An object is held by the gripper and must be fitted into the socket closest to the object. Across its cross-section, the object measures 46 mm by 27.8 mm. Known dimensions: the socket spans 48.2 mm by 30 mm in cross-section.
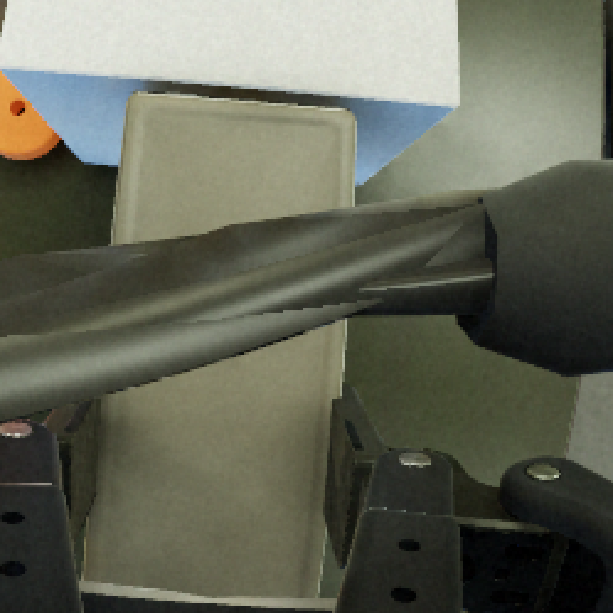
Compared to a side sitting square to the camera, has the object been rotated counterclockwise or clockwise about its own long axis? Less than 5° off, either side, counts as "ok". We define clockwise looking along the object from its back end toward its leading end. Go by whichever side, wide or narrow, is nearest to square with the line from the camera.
ok
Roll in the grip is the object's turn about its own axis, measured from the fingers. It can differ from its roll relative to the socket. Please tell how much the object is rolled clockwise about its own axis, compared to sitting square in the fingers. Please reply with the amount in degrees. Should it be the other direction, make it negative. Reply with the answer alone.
+1.6
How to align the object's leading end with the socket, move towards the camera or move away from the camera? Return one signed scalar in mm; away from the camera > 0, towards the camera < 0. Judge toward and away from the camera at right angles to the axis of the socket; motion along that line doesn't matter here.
+15
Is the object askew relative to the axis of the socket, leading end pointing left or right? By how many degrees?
left, 0.6°
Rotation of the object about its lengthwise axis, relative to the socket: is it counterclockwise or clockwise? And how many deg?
clockwise, 1.4°
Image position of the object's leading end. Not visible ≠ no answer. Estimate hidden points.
(238, 117)
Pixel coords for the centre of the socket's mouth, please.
(238, 116)
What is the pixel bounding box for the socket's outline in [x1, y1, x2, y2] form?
[131, 89, 350, 139]
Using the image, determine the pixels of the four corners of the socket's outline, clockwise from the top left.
(131, 89), (350, 108), (328, 139), (144, 123)
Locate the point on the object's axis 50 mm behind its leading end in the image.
(220, 353)
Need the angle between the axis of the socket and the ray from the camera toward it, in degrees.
74.7°
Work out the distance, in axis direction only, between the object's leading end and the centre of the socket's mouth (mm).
4 mm
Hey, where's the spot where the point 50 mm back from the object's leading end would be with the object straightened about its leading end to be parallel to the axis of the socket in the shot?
(217, 353)
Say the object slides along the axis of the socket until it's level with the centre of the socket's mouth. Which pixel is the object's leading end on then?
(240, 98)
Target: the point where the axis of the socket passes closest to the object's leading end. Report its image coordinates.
(237, 134)
